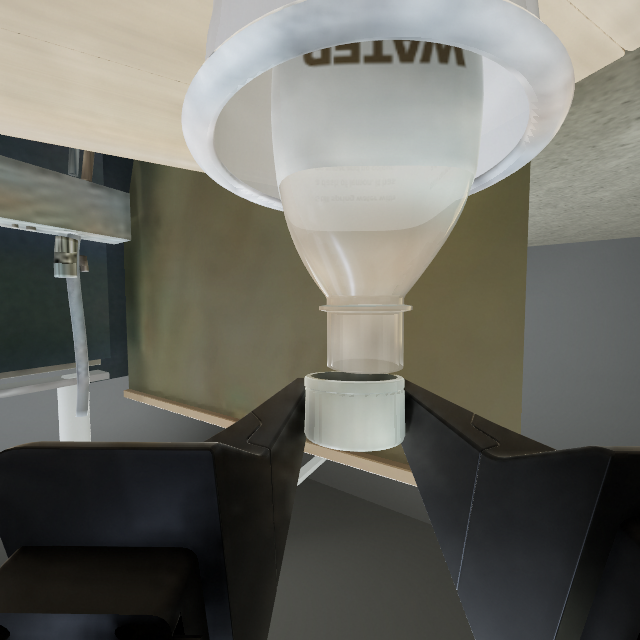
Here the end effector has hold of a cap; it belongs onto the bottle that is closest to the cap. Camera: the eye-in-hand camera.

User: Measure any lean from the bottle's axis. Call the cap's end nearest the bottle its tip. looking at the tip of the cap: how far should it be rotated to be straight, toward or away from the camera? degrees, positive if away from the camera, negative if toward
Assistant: -8°
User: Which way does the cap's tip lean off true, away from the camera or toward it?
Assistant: Away
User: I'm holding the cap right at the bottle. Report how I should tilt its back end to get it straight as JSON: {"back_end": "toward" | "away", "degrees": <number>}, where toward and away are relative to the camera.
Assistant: {"back_end": "away", "degrees": 8}
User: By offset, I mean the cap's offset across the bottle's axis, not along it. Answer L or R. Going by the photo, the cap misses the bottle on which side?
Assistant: L
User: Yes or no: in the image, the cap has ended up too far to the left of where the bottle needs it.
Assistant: Yes
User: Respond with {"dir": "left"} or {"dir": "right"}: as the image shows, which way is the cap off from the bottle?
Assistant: {"dir": "left"}
